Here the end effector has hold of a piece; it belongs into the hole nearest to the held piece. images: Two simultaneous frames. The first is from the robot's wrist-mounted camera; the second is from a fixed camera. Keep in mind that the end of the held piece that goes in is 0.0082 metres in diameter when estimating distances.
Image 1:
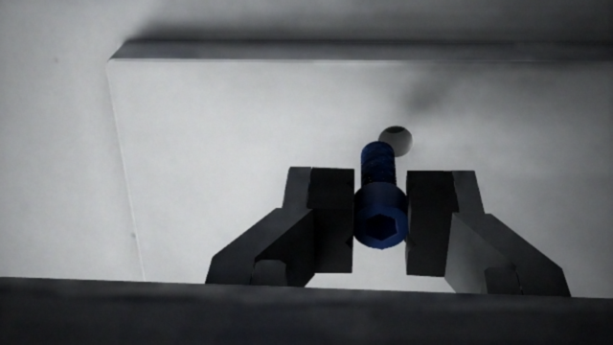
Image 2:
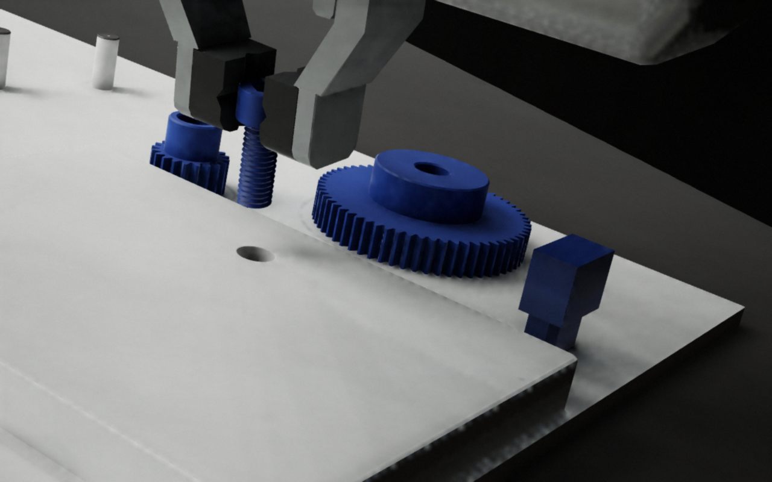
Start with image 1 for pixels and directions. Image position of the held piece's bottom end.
(377, 153)
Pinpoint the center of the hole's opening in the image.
(395, 141)
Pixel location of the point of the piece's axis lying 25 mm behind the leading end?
(380, 217)
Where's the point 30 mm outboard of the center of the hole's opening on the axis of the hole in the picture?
(400, 202)
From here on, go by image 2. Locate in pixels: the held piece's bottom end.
(254, 201)
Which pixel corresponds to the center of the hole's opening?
(256, 253)
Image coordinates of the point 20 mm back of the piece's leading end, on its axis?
(263, 121)
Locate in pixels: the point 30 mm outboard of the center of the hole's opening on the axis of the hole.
(278, 131)
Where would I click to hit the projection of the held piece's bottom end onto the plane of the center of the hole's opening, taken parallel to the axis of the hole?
(246, 244)
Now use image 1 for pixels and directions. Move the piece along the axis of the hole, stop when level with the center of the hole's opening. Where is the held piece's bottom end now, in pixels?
(377, 134)
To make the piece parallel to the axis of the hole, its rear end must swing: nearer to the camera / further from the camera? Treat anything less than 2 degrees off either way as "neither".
nearer
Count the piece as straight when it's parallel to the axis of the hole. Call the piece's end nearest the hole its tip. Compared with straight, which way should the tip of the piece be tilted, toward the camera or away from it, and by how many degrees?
Away from the camera, 6°
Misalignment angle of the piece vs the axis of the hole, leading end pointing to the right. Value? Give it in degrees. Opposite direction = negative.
0
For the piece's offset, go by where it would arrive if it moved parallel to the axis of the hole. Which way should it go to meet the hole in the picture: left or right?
Right
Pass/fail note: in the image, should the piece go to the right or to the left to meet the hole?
To the right
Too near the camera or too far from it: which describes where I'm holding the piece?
Too near the camera.
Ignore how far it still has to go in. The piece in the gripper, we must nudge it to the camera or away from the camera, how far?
Away from the camera, 3 mm.
